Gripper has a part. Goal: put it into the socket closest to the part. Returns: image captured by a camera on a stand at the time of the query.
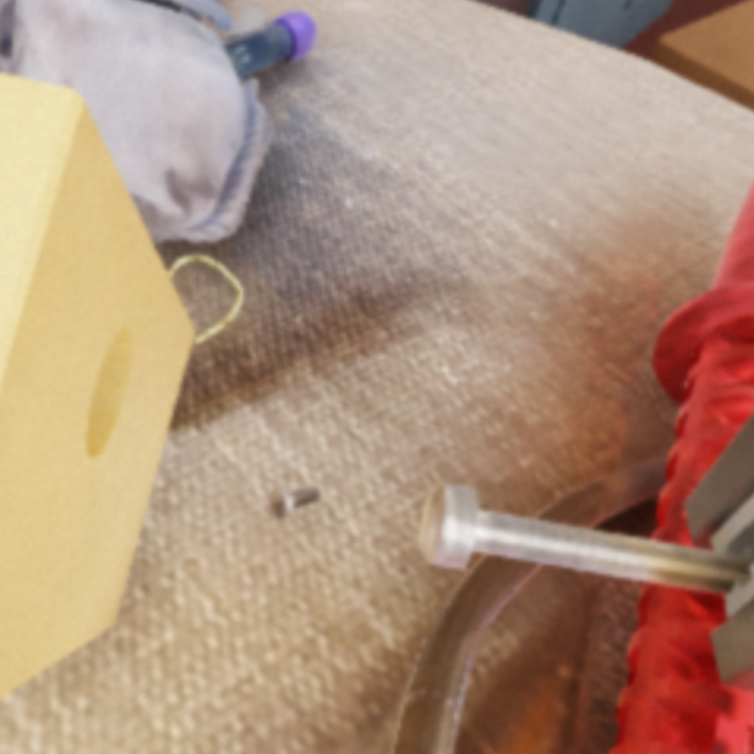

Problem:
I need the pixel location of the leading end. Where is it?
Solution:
[425, 521]
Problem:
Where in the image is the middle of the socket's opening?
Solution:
[110, 393]
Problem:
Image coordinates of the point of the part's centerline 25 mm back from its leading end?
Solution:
[717, 573]
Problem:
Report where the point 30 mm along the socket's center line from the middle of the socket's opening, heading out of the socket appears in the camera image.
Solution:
[423, 475]
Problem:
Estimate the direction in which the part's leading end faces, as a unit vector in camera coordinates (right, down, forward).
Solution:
[-0.98, -0.17, 0.06]
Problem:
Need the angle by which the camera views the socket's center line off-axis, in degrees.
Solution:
77°
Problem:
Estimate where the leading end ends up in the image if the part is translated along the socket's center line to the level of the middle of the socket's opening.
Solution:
[92, 431]
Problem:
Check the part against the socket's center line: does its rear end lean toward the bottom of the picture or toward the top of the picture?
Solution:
up
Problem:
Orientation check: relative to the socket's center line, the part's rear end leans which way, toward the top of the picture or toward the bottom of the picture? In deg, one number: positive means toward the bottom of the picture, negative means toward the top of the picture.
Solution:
-5
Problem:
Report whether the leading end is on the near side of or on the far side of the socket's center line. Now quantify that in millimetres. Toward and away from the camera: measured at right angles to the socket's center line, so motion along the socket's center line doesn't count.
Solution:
near side, 2.8 mm
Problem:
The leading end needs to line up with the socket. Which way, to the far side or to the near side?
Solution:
far side
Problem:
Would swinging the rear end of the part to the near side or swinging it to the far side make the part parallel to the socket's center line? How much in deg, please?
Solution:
near side, 3°
